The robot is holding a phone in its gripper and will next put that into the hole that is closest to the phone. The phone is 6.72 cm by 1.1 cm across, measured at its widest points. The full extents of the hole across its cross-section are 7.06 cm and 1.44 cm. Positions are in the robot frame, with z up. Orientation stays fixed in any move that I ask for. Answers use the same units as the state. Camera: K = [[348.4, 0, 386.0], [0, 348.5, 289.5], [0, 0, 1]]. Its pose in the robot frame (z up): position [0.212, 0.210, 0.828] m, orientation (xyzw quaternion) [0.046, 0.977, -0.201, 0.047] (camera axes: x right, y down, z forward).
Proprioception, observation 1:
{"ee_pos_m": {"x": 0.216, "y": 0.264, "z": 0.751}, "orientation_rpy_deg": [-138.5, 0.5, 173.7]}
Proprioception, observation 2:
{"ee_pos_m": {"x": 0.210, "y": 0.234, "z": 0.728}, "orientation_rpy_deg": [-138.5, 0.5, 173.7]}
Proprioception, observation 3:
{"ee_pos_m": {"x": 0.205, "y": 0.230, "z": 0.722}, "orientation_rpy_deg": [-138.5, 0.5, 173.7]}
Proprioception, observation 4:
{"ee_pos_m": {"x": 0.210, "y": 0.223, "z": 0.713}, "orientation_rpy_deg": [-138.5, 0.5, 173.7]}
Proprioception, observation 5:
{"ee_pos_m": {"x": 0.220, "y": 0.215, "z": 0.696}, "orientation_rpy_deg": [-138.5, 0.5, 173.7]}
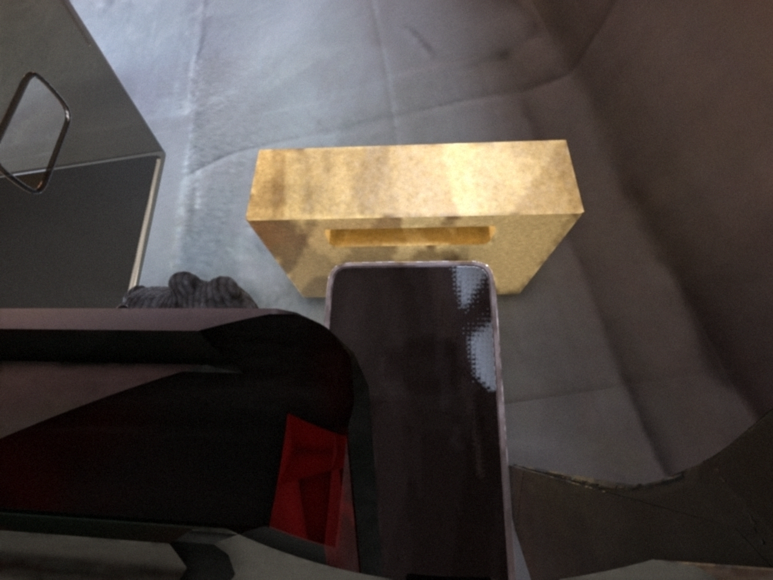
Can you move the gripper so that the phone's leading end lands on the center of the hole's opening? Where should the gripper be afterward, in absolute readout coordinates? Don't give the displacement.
{"x": 0.219, "y": 0.203, "z": 0.698}
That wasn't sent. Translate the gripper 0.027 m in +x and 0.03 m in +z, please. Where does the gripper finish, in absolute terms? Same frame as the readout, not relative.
{"x": 0.247, "y": 0.215, "z": 0.726}
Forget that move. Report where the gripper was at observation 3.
{"x": 0.205, "y": 0.230, "z": 0.722}
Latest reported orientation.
[-138.5, 0.5, 173.7]
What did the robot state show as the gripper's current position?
{"x": 0.220, "y": 0.215, "z": 0.696}
